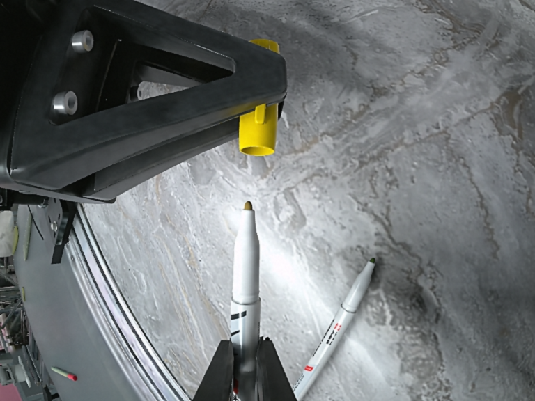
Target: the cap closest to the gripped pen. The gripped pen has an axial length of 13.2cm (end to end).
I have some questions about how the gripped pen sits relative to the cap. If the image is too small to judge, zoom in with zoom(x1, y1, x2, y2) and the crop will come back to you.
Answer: zoom(120, 110, 330, 320)
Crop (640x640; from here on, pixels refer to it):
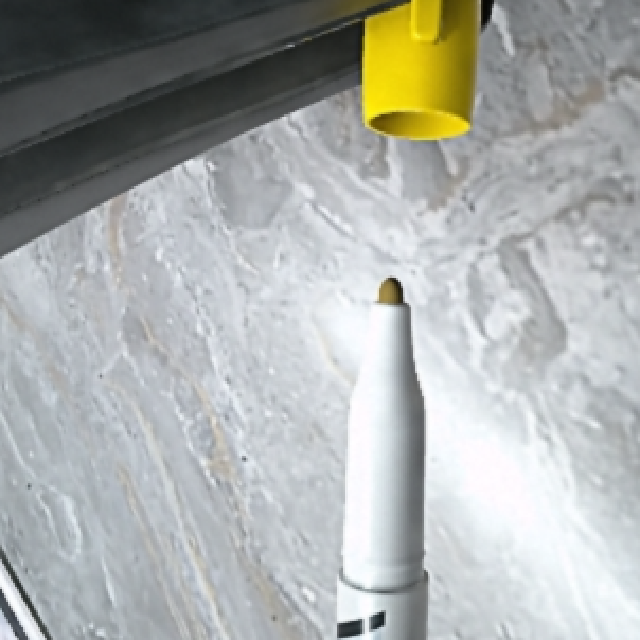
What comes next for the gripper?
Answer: Tilt the gripped pen's rear end 9° closer to the camera, pivoting on its leading end. Shift the gripped pen 0.20 cm right and 0.32 cm closer to the camera. Then guide it straight in.
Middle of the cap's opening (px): [417, 125]
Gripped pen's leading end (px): [391, 276]
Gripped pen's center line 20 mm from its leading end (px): [385, 467]
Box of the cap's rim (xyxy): [370, 111, 464, 138]
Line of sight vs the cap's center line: 74°
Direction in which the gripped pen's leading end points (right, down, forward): [0.04, -1.00, -0.06]
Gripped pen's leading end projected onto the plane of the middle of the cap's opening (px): [398, 133]
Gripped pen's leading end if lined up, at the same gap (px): [411, 274]
